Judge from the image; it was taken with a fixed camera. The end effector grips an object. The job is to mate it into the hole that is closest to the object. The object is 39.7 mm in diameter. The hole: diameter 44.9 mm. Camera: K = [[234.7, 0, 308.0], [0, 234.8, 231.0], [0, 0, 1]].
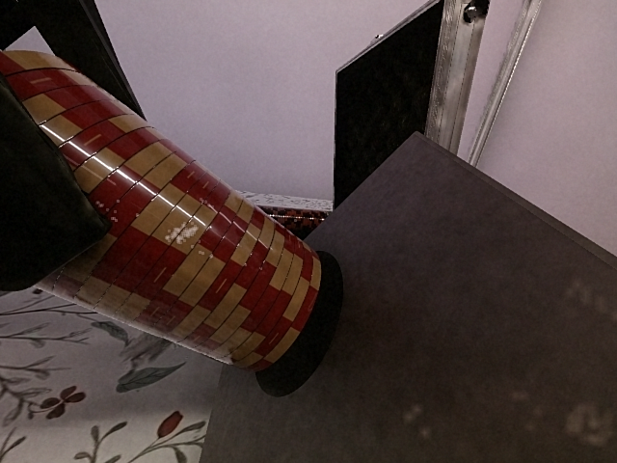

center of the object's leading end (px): (275, 301)
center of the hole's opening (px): (292, 312)
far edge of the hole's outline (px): (267, 301)
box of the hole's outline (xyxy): [253, 250, 343, 397]
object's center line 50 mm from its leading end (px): (101, 200)
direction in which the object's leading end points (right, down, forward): [0.71, 0.57, 0.41]
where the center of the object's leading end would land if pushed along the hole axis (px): (294, 309)
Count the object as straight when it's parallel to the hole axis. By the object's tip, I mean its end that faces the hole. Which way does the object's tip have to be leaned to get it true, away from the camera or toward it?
Toward
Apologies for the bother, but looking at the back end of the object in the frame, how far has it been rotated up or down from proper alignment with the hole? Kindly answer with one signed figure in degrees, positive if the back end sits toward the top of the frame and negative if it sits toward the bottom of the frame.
+4.6°
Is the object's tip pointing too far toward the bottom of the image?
Yes
